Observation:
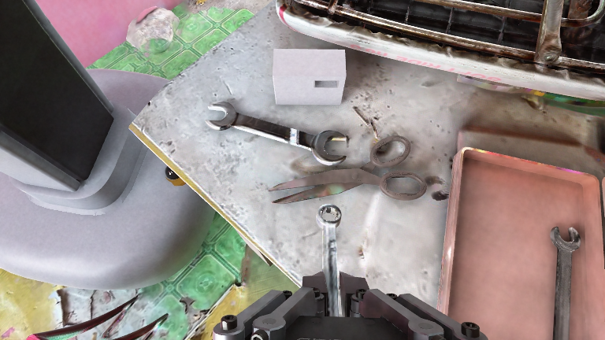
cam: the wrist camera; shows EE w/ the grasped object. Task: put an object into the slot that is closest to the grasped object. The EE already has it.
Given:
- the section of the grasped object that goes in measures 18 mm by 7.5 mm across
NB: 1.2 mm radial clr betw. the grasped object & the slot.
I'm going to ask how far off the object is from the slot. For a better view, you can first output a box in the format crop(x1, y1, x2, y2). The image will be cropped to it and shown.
crop(200, 0, 540, 340)
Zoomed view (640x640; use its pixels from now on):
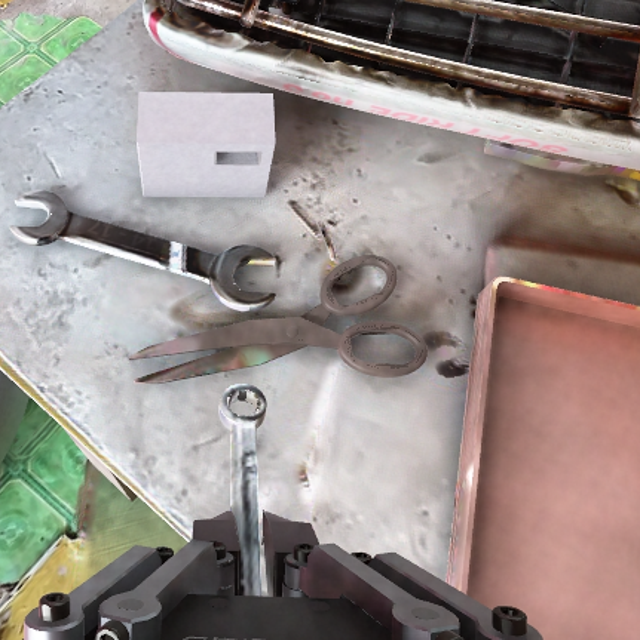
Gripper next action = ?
Tilt the object's tail end 18.2° to the far side, pivoting on its leading end. Shift the object 13 mm to the far side. Then push it straight in.
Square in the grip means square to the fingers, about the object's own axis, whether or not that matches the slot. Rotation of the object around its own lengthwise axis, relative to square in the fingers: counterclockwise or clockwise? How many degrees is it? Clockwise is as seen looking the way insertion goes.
clockwise, 0.7°
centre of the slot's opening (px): (237, 158)
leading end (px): (242, 388)
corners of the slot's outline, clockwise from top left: (216, 151), (260, 152), (258, 164), (215, 164)
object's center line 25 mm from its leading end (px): (244, 444)
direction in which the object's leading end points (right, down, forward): [0.01, -0.76, 0.65]
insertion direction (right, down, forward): [0.01, -0.93, 0.38]
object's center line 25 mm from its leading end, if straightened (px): (243, 452)
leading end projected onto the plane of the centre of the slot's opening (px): (237, 140)
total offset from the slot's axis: 13 mm
